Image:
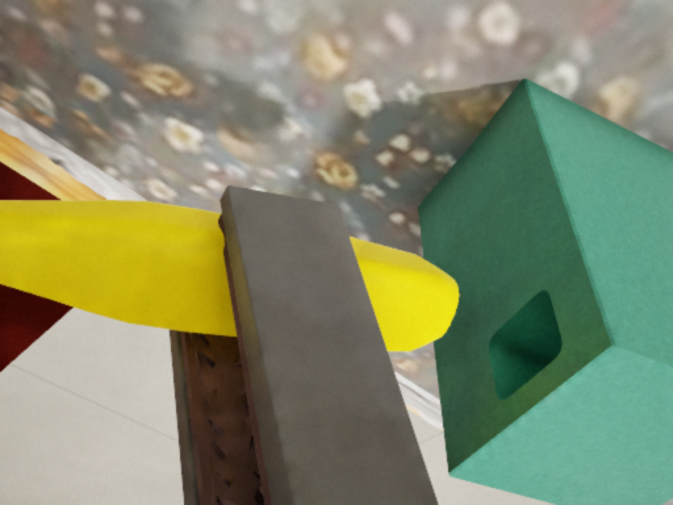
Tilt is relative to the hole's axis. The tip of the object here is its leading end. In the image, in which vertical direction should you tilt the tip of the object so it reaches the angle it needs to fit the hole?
Down
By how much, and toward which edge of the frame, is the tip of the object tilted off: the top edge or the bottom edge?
9° toward the top edge
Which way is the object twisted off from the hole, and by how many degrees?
Counterclockwise, 25°
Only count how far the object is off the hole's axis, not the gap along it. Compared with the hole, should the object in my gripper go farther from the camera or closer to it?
It should go closer to the camera.
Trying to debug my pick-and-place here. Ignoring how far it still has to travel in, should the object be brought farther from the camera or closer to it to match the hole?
Closer
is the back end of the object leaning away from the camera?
no
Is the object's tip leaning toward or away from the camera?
It's leaning away from the camera.
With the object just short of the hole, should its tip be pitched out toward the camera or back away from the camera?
Out toward the camera
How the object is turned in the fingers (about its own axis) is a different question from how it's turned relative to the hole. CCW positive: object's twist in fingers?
+27°
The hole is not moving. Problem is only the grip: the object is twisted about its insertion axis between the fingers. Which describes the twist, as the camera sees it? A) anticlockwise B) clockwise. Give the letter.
A
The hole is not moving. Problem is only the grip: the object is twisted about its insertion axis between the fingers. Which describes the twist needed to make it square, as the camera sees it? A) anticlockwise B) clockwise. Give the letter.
B
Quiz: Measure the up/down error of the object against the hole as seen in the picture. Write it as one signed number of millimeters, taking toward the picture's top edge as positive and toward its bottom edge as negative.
+1.8 mm
